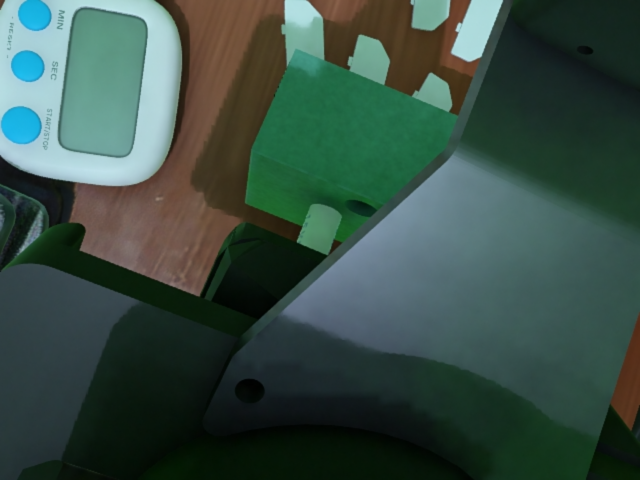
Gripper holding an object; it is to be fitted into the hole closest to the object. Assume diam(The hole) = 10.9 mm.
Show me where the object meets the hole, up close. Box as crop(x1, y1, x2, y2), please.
crop(240, 110, 410, 280)
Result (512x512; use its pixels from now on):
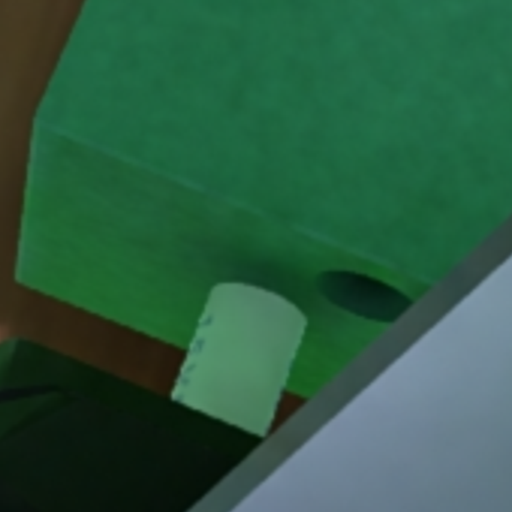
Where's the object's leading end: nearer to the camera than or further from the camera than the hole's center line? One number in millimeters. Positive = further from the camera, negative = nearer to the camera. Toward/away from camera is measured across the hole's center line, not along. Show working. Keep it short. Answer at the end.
Leading end at (260, 303), hole at (365, 297)
Gap along the axis ≈ 2.7 mm
Pushed straight in, it lands at (269, 280)
Its miss has a component of 17.7 px further from the camera
Scale that way ≈ 3.61 px/mm
Offset = 17.7 / 3.61 = 4.9 mm
Answer: 4.9
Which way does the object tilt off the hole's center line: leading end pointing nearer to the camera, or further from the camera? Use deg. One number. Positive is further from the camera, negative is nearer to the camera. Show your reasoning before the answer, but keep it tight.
If it were straight, the object would be seen about 70° from end-on
It's seen about 69° from end-on
Its tail end leans 70 - 69 = 1° nearer to the camera, so its leading end points further from the camera
Answer: 1
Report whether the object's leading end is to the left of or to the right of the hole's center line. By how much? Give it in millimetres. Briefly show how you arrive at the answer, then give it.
Leading end at (260, 303), hole at (365, 297)
Gap along the axis ≈ 2.7 mm
Pushed straight in, it lands at (269, 280)
Its miss has a component of 96.2 px to the left
Scale that way ≈ 9.84 px/mm
Offset = 96.2 / 9.84 = 9.8 mm
Answer: 9.8 mm left
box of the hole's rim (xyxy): [313, 270, 417, 323]
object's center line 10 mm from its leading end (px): (228, 390)
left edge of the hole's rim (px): (314, 278)
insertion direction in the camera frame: [0.34, -0.89, 0.30]
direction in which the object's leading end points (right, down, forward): [0.33, -0.89, 0.31]
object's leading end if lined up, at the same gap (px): (356, 320)
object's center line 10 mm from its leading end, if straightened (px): (227, 389)
